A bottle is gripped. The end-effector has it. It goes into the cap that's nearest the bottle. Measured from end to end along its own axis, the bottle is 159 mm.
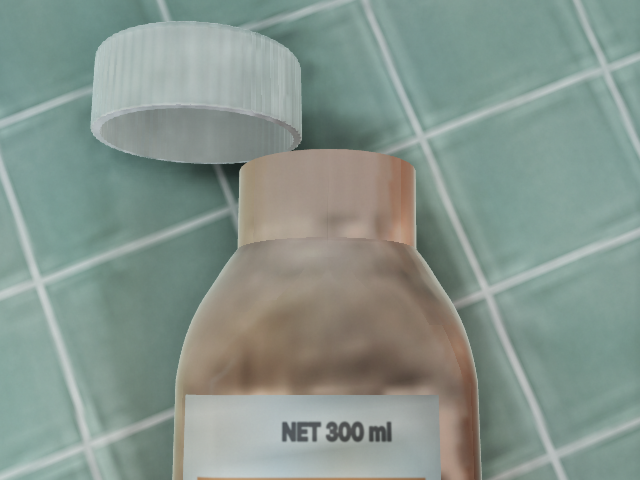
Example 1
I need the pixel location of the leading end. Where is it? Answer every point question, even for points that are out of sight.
(327, 174)
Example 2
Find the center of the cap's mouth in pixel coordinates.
(198, 138)
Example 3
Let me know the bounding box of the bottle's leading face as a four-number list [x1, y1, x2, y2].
[240, 148, 414, 193]
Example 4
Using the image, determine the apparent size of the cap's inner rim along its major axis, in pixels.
194 px
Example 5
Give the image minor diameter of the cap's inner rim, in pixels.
53 px
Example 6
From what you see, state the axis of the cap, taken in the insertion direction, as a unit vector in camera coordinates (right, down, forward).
[0.00, -0.99, 0.14]
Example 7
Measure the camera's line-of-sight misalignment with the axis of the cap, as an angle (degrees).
74°
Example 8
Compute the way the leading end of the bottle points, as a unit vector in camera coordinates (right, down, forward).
[0.01, -0.99, 0.16]
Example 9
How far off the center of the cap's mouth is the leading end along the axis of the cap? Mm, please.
7.1 mm
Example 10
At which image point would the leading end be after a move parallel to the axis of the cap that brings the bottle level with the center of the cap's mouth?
(327, 139)
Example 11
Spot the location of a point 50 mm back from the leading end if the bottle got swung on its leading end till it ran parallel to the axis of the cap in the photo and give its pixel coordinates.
(327, 433)
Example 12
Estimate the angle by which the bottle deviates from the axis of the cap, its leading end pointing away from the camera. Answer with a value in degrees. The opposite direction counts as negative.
1
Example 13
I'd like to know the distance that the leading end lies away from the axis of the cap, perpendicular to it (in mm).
25.5 mm
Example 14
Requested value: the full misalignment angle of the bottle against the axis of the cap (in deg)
1°
